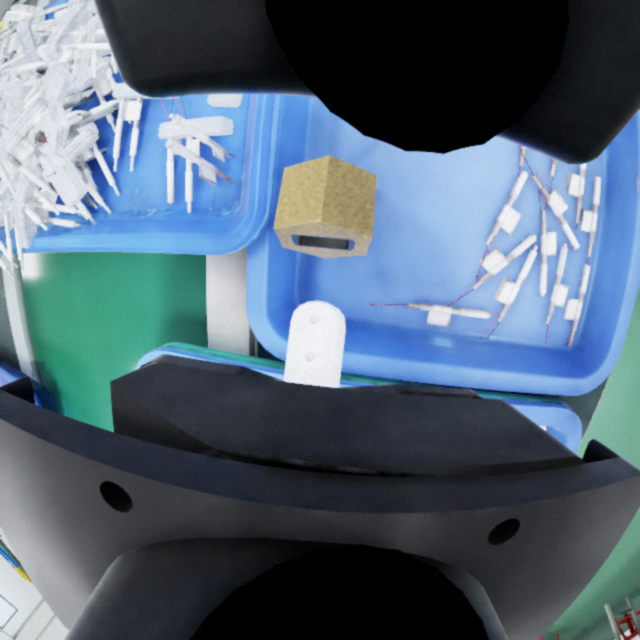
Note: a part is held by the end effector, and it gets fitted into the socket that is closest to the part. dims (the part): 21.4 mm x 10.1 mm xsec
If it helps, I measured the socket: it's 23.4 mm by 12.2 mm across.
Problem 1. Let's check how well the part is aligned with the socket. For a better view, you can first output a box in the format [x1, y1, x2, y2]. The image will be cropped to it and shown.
[180, 100, 460, 380]
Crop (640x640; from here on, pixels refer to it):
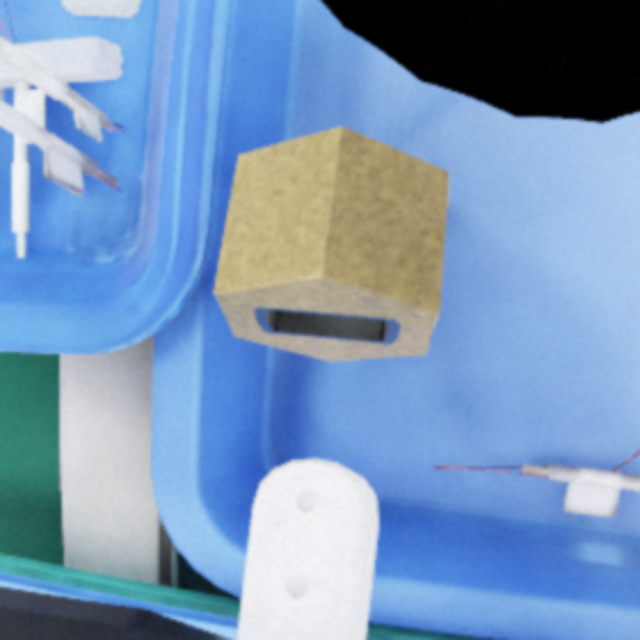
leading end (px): (322, 462)
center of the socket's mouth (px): (327, 326)
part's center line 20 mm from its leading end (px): (309, 576)
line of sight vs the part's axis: 81 degrees
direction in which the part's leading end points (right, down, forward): [0.11, -0.99, 0.10]
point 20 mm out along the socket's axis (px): (315, 426)
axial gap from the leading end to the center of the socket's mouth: 28 mm
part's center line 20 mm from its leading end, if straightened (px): (309, 576)
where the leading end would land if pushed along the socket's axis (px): (339, 313)
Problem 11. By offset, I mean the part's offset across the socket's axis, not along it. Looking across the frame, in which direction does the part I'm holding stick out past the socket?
To the right.
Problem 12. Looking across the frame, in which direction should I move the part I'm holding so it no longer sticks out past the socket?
To the left.
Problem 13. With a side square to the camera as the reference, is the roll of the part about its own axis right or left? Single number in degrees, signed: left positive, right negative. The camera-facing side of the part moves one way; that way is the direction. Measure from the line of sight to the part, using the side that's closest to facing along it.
+22
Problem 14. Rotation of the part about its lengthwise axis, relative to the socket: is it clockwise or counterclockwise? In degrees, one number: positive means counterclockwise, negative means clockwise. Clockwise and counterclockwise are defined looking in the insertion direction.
+18
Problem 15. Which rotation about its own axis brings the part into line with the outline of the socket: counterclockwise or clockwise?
clockwise
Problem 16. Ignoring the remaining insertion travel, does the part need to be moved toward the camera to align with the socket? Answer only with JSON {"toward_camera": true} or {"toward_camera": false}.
{"toward_camera": false}
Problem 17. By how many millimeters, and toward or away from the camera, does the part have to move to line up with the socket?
8 mm away from the camera.
